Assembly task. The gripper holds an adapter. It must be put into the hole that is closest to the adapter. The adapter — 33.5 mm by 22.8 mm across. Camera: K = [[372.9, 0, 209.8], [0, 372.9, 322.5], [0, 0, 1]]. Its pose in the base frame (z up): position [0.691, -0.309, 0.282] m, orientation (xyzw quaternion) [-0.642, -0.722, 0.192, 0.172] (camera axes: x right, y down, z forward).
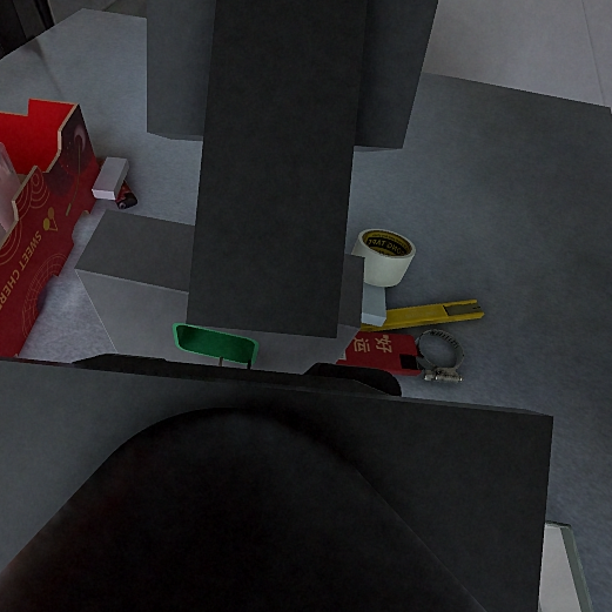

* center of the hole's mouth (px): (214,345)
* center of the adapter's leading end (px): (235,360)
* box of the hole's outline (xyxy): [175, 323, 256, 364]
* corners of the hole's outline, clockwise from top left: (175,323), (256,340), (250,364), (179,348)
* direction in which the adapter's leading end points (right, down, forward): [0.13, -0.91, 0.40]
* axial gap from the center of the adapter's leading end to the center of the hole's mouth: 4 mm
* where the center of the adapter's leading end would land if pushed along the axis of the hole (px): (237,352)
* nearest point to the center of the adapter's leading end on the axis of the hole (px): (212,352)
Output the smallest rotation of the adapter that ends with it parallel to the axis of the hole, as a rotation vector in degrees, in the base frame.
[-1, -6, -7]
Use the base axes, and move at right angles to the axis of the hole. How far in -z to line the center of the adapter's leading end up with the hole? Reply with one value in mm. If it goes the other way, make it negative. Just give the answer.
-2
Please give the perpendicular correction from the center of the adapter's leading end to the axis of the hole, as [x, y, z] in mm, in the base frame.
[-1.4, -10.8, 2.3]
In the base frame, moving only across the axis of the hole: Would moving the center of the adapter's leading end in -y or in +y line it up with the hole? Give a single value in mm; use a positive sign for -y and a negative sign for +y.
11
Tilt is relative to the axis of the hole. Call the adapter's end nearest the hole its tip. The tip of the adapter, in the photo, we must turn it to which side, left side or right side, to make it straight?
right
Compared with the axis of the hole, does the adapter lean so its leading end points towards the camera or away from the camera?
towards
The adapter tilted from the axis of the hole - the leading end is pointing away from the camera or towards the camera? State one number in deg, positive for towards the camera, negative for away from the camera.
6
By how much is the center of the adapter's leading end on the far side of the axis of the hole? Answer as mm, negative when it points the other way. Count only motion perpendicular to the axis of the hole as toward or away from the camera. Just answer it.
1
